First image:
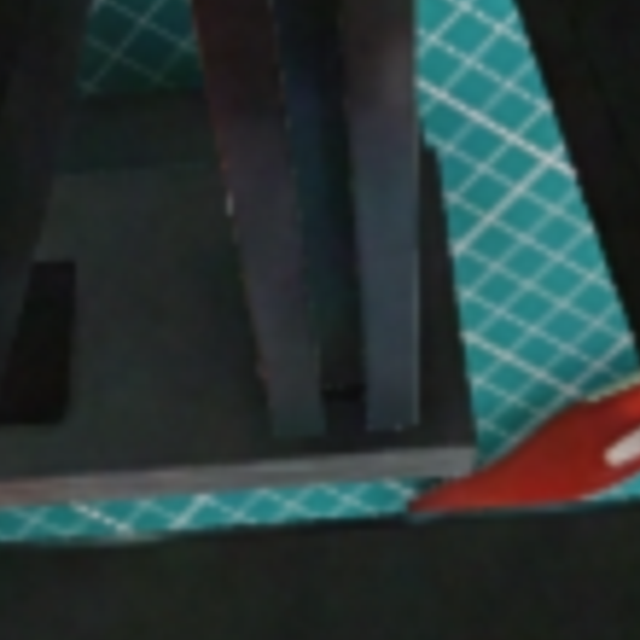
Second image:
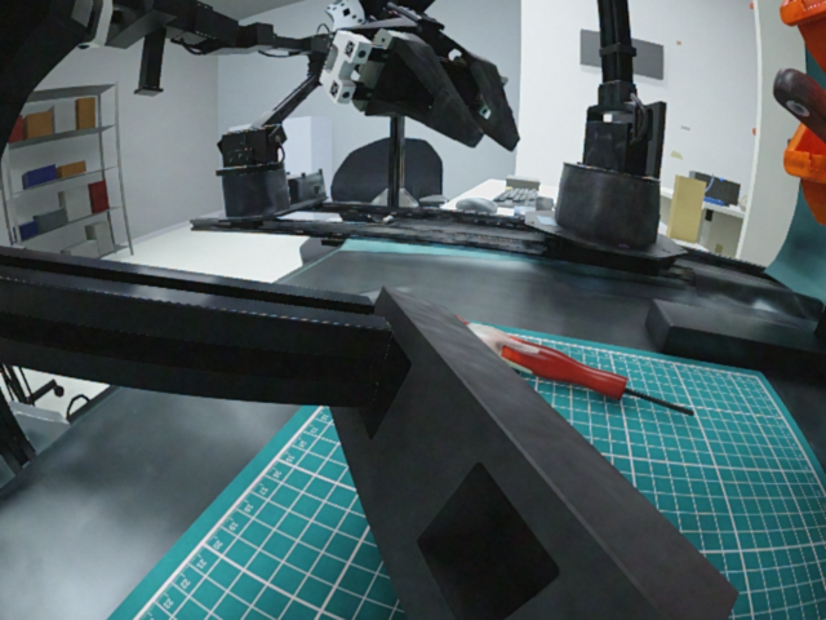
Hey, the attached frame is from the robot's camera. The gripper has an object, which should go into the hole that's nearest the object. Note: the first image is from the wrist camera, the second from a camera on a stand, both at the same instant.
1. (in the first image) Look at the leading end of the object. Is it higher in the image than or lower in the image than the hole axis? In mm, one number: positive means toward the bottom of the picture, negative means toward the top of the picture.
6.3

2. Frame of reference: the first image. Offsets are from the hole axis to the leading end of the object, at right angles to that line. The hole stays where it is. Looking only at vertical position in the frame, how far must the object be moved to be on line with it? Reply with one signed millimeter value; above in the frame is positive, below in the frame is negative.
+6.3 mm
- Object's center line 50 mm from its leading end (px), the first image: (321, 168)
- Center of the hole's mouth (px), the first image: (332, 317)
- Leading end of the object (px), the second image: (368, 349)
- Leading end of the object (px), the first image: (340, 356)

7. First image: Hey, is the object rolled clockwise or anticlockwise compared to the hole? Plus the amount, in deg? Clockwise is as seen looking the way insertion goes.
Anticlockwise, 1°
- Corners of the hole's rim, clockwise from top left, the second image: (381, 318), (412, 364), (371, 441), (348, 387)
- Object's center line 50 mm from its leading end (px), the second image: (150, 325)
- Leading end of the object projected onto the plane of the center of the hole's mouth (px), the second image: (385, 354)
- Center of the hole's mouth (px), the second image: (376, 377)
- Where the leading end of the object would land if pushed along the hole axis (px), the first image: (341, 364)

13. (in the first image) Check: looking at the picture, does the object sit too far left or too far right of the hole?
Too far right

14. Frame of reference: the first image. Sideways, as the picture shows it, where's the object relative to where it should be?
Too far right
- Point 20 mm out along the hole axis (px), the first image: (325, 277)
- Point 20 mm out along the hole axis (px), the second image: (298, 359)
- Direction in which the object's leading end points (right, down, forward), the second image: [0.89, 0.12, 0.44]
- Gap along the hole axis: 4.6 mm

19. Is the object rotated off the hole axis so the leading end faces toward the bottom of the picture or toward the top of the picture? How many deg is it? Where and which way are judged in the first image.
Down, 10°

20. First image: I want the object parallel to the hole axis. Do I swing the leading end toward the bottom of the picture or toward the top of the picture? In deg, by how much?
Up, 10°

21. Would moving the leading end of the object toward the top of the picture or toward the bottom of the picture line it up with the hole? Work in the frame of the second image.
Down

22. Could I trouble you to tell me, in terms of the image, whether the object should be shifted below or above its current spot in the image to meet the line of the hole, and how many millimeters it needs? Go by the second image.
Below, 6.1 mm
